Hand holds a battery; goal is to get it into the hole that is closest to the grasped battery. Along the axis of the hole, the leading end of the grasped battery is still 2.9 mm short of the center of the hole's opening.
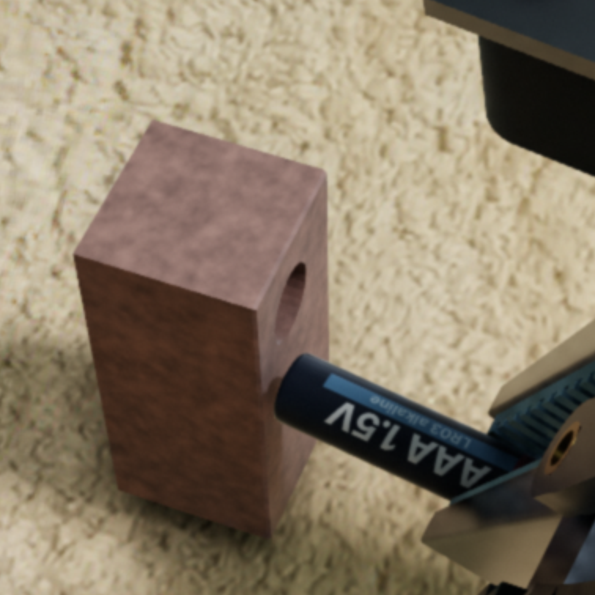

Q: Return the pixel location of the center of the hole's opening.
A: (290, 302)
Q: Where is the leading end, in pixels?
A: (288, 385)
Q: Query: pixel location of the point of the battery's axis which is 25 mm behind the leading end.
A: (450, 459)
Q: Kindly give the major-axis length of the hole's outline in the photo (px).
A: 85 px
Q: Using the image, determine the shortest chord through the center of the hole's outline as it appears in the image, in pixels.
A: 21 px
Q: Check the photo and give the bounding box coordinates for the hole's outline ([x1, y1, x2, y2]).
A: [274, 262, 306, 343]
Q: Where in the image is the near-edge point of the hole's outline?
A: (280, 298)
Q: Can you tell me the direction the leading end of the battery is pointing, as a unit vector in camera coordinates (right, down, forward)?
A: [-0.88, -0.42, 0.20]
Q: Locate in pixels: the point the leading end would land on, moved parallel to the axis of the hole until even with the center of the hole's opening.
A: (269, 378)
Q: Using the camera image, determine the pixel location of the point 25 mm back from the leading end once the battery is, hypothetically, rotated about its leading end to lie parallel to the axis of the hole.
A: (460, 439)
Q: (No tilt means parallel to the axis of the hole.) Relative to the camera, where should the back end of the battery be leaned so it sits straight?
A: Away from the camera
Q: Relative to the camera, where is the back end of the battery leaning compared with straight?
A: Toward the camera
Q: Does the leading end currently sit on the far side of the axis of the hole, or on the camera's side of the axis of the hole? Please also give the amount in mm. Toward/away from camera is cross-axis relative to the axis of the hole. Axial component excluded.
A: Far side, 0.9 mm
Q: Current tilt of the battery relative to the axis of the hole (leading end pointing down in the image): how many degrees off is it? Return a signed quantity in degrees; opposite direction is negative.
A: -7
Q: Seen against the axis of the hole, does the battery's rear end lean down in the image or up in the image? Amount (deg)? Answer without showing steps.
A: Down, 7°
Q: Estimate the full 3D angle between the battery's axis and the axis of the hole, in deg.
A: 7°
